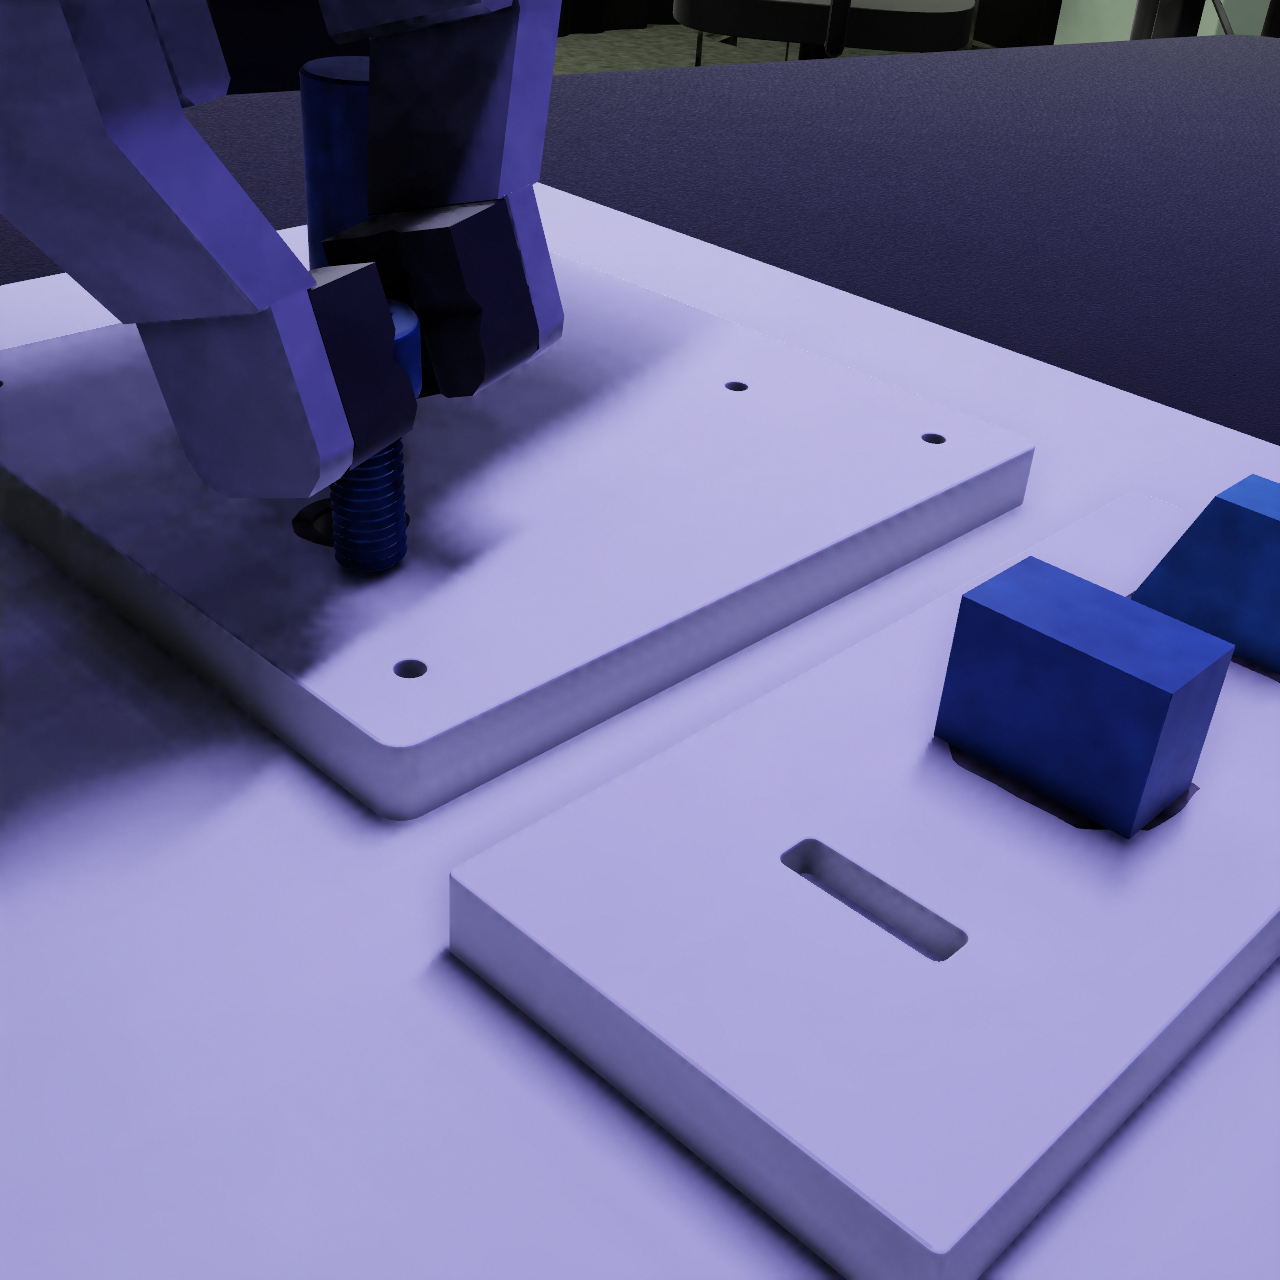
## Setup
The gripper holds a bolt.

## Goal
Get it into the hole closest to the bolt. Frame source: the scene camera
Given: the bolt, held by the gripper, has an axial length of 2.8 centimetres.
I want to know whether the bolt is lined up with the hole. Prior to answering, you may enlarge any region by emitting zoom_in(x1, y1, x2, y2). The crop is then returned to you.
zoom_in(220, 370, 510, 660)
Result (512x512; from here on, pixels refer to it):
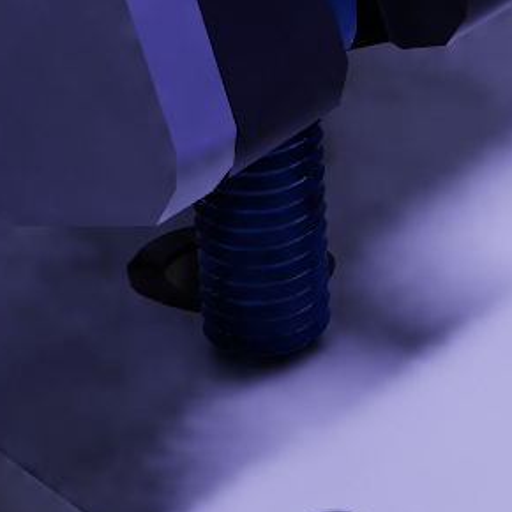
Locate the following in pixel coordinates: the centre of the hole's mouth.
[231, 266]
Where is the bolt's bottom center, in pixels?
[267, 325]
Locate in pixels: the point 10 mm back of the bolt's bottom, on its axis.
[258, 186]
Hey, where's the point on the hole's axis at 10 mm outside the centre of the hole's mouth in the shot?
[226, 127]
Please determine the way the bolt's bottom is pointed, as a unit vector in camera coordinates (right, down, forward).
[-0.05, 0.81, 0.58]
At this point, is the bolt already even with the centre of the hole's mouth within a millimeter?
Yes
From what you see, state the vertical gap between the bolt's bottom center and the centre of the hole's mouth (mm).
1
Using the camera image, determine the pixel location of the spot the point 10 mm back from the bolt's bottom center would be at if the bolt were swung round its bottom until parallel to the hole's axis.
[262, 181]
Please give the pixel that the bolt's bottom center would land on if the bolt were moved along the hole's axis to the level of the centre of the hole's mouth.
[267, 334]
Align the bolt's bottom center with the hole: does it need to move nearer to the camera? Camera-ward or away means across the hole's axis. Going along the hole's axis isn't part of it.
No
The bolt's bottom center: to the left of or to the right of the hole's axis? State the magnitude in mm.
2 mm right
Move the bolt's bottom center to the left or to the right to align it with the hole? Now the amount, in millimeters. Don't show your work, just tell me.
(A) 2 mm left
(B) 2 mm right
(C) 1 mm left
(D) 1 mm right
A
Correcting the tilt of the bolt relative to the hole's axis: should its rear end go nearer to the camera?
No
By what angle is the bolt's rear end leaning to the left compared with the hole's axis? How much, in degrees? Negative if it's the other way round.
1
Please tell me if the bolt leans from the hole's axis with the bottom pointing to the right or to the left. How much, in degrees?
1° right
